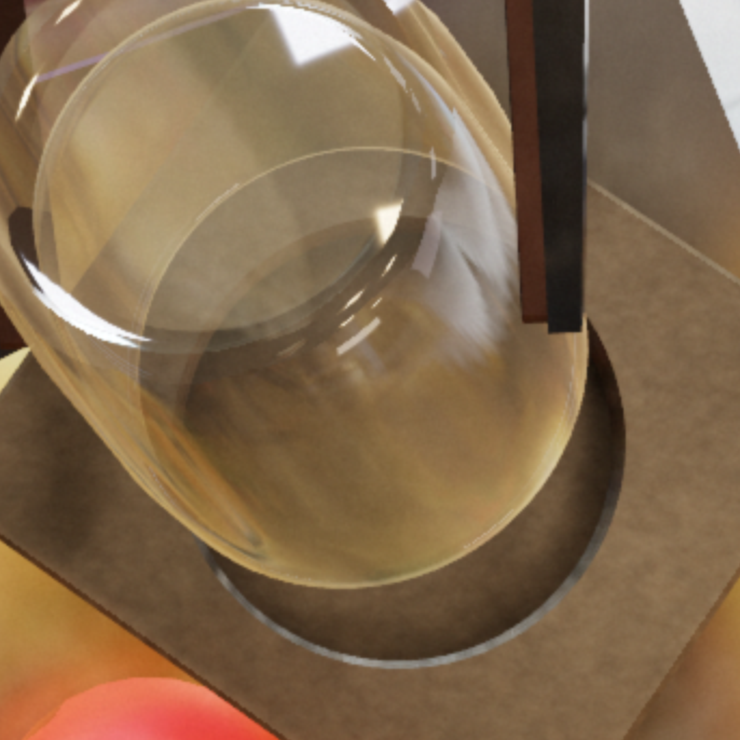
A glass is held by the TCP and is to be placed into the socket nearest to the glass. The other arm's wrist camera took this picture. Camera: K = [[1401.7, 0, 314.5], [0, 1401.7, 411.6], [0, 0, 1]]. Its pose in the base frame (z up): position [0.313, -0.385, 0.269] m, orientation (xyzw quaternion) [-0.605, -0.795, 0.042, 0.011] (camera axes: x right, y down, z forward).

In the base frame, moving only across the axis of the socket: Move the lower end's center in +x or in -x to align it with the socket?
+x
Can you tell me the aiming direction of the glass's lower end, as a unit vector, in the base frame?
[0.12, 0.23, -0.97]
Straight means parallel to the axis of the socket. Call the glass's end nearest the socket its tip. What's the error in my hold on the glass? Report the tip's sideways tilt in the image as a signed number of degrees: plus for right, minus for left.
11°
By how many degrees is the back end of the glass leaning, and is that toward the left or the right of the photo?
11°, toward the left.
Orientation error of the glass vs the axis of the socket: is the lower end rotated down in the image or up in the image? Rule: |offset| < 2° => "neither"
down
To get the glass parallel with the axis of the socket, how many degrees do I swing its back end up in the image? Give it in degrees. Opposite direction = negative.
-10
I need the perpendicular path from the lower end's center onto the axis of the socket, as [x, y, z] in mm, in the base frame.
[10.0, 10.8, 0.0]
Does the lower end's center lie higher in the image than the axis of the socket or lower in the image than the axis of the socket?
higher
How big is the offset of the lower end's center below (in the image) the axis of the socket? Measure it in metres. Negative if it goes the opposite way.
-0.0125
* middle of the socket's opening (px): (397, 439)
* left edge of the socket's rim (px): (171, 439)
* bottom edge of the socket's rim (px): (398, 668)
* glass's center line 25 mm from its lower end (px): (315, 305)
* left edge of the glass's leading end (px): (128, 369)
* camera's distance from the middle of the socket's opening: 23.3 cm
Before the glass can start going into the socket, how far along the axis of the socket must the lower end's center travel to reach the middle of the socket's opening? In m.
Hard to tell from nearly end-on: about 0.0000 to 0.0230 m. A look from the side would help.
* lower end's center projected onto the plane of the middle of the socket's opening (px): (350, 364)
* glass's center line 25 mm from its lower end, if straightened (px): (348, 334)
